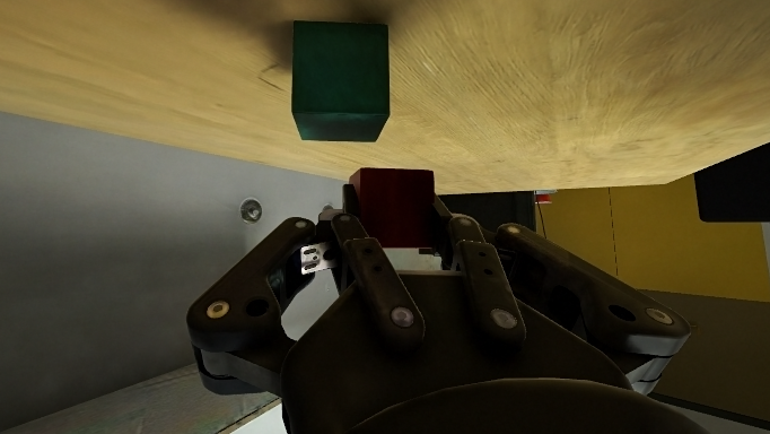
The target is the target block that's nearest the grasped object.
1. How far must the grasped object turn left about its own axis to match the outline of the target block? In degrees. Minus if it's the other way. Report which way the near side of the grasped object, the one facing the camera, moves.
+5

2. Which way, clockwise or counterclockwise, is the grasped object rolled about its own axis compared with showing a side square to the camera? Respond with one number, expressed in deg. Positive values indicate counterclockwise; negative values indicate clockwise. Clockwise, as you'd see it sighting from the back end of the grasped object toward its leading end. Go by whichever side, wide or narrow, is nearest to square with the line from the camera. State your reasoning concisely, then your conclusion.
Across its leading end, its midline runs from x=353, y=172 to x=419, y=174
Square to the camera, that would run from x=353, y=174 to x=422, y=173
So it's rolled about 16° clockwise
Answer: -16

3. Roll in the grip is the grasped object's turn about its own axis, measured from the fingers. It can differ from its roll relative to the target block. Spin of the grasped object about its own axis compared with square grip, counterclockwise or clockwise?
clockwise

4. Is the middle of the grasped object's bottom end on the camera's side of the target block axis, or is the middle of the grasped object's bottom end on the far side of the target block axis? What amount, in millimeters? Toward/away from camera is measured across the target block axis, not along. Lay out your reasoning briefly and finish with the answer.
Leading end at x=387, y=173, target block at x=339, y=130
Gap along the axis ≈ 26.0 mm
Pushed straight on, it lands at x=386, y=128
Its miss has a component of 0.8 px towards the camera
Scale that way ≈ 0.54 px/mm
Offset = 0.8 / 0.54 = 1.5 mm
Answer: camera's side, 1.5 mm

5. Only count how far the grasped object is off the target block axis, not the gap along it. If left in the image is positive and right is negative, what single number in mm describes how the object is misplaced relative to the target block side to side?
-27.2 mm

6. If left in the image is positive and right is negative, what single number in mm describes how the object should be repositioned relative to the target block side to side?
+27.2 mm

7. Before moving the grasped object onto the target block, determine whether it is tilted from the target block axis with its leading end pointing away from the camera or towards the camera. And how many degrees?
towards, 1°
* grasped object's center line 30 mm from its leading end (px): x=387, y=227
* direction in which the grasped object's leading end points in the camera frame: [0.01, -0.99, 0.10]
